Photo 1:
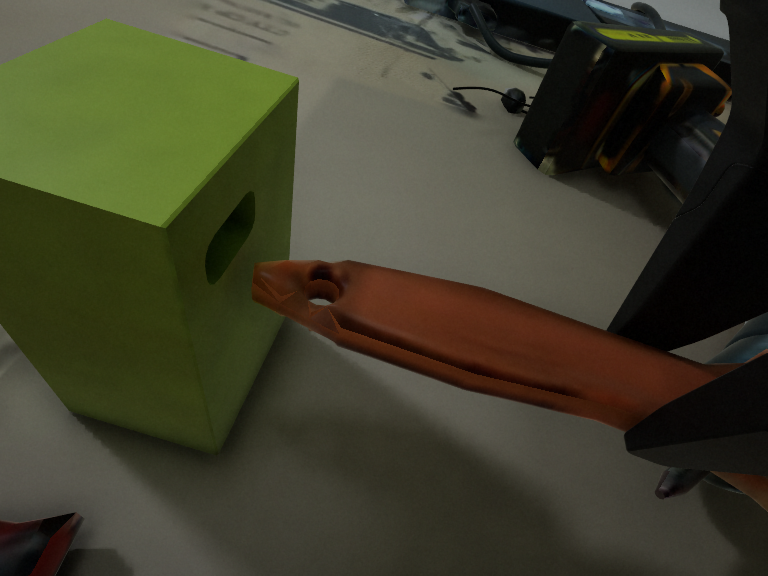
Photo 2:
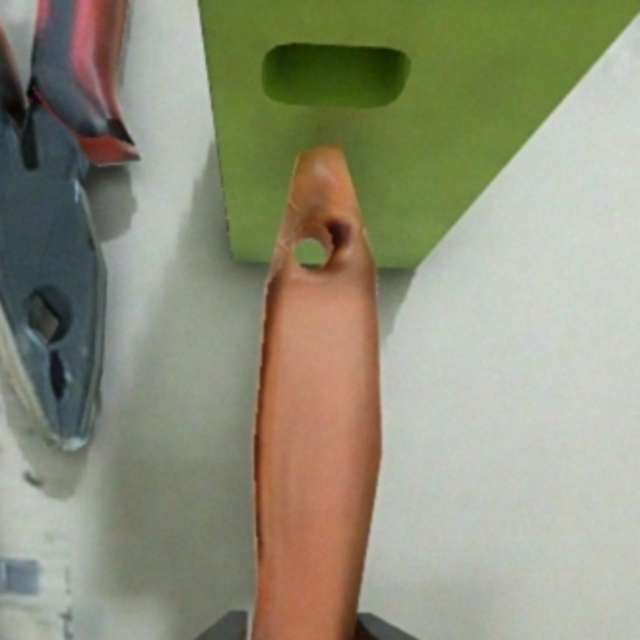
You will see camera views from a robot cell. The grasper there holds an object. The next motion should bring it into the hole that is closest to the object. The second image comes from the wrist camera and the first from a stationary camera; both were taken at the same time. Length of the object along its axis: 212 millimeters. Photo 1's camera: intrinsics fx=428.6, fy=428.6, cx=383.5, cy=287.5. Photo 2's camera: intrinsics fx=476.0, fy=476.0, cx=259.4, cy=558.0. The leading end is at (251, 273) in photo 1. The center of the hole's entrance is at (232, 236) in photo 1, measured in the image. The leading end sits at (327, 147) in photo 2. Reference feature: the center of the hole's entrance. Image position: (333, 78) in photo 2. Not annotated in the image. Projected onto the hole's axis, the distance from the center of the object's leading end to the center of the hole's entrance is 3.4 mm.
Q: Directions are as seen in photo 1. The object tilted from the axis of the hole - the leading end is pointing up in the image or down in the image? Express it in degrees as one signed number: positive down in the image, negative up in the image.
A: 0

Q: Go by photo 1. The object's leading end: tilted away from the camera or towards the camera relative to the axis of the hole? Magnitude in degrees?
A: 0 deg

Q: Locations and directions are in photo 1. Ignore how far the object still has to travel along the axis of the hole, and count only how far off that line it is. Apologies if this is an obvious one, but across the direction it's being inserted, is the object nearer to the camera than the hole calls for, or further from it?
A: further

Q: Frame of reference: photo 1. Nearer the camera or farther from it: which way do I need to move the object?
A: Nearer the camera.

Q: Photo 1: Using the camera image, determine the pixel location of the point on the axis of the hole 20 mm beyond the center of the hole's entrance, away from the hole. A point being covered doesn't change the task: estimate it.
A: (322, 263)

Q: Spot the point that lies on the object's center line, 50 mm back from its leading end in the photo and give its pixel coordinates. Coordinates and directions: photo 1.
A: (455, 334)

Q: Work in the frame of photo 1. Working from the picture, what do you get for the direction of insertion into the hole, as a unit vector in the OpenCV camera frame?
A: [-0.96, -0.29, -0.01]

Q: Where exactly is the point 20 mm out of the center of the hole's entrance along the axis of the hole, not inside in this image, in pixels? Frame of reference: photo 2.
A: (325, 220)

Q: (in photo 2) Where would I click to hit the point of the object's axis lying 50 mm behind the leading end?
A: (311, 429)

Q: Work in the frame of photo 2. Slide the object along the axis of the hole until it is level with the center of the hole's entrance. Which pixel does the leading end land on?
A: (328, 125)

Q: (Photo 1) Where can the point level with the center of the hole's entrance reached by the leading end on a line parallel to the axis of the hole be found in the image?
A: (237, 269)
